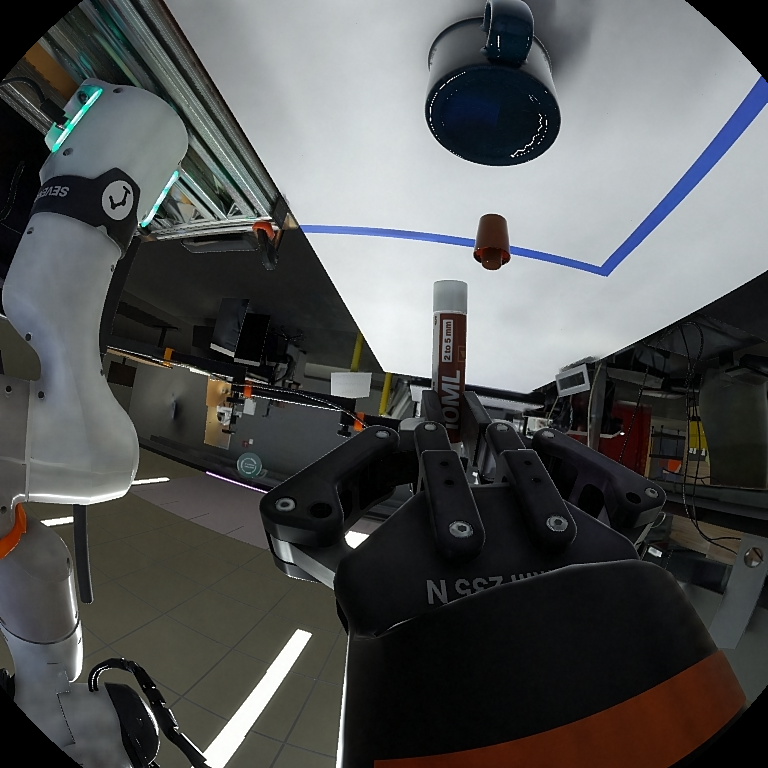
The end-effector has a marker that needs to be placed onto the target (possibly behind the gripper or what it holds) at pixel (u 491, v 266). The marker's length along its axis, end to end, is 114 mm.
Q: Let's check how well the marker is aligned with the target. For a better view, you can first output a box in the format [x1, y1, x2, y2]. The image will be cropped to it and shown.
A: [400, 230, 540, 370]
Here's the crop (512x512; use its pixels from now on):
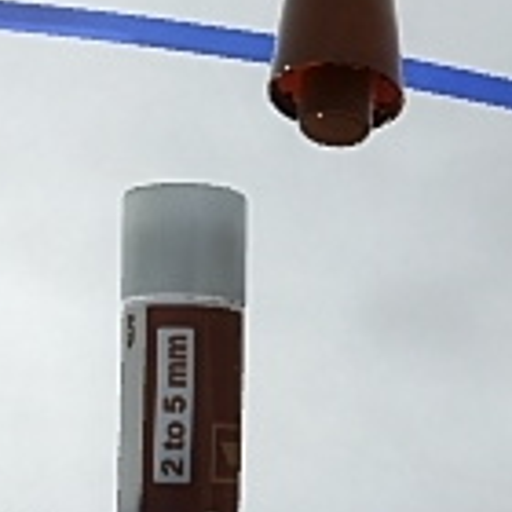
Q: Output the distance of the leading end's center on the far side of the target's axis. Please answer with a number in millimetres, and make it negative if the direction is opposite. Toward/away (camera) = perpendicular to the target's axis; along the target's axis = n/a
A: +11.3
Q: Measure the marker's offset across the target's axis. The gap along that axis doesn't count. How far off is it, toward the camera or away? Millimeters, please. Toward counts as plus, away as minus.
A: -11.3 mm
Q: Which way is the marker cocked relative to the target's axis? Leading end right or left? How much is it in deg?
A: Left, 5°
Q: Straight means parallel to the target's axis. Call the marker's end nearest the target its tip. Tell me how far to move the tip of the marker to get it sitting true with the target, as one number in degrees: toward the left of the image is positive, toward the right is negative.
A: -5°
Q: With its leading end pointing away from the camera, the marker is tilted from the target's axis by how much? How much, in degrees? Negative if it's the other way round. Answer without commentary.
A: -13
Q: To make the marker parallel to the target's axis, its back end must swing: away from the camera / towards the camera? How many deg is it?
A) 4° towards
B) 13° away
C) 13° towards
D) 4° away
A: C
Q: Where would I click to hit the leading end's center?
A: (184, 196)
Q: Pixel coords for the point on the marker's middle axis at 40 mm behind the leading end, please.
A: (179, 476)
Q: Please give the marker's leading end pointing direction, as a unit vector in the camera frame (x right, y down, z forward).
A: [0.03, -1.00, -0.07]
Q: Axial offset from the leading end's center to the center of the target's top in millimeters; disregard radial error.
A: 6.8 mm
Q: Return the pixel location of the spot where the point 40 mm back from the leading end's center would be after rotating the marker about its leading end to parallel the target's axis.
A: (151, 466)
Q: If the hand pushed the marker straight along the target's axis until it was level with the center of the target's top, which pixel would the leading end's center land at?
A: (189, 155)
